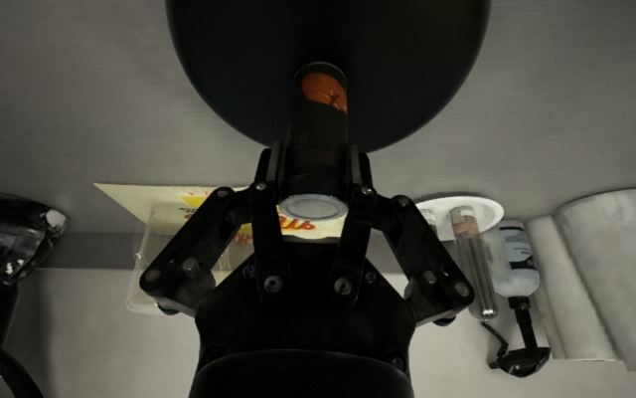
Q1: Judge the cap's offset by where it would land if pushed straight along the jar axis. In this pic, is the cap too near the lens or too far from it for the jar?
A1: Too near
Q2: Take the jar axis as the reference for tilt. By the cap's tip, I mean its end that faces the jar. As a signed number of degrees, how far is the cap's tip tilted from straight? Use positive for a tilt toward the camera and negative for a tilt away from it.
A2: +6°
